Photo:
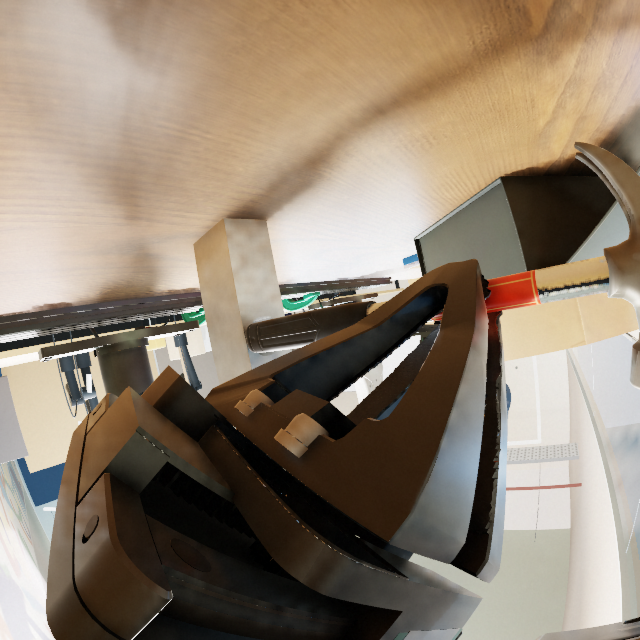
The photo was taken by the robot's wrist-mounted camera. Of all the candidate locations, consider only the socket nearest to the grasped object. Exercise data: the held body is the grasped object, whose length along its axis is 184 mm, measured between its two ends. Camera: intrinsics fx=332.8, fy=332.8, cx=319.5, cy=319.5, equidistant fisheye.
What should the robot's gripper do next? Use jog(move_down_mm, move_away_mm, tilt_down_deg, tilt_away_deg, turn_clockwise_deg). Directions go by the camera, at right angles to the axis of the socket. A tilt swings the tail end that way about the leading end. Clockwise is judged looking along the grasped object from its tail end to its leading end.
jog(-0.1, 9.0, 0, -1, 0)
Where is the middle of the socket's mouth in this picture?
(266, 335)
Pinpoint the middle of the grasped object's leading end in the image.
(252, 338)
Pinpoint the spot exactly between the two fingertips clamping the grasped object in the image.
(466, 287)
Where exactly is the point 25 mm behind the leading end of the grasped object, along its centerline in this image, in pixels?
(280, 333)
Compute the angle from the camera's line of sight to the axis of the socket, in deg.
33.9 degrees
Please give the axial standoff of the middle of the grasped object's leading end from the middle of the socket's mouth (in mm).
0.1 mm
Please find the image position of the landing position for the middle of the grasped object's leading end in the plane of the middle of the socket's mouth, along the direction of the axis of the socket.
(252, 338)
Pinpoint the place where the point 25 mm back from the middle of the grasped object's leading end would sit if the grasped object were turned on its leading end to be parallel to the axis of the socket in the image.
(279, 333)
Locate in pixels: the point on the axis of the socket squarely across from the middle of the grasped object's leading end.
(266, 335)
